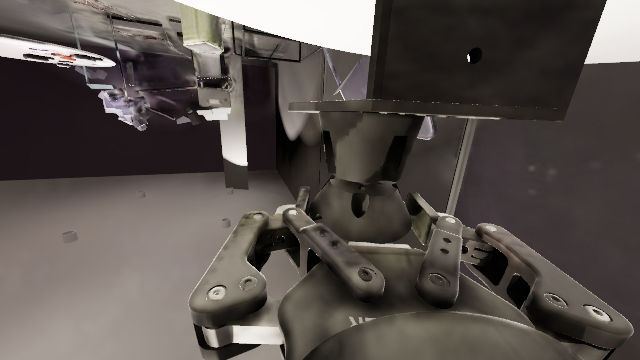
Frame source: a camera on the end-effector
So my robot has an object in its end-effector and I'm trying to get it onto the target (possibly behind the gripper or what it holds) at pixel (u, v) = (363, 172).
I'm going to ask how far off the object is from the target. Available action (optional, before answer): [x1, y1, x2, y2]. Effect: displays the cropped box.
[320, 130, 440, 250]
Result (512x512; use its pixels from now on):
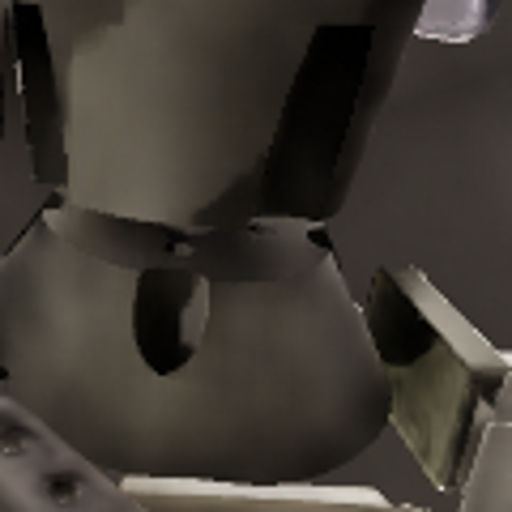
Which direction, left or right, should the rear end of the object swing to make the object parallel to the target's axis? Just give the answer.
right
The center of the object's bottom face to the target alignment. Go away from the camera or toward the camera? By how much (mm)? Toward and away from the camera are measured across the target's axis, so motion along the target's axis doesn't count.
Unclear from this view: probably between 14 mm toward and 2 mm toward. I'd look again from closer, or from another side.
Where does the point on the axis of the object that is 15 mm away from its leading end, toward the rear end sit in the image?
(172, 298)
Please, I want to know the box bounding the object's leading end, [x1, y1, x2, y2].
[38, 169, 336, 286]
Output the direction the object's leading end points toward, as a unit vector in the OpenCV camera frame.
[0.05, -0.92, -0.38]
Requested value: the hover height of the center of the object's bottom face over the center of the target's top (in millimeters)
8
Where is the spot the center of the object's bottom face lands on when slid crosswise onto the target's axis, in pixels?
(178, 229)
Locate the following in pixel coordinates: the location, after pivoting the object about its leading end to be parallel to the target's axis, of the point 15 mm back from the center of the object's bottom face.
(174, 302)
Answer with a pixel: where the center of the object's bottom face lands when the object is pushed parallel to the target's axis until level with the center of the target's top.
(188, 173)
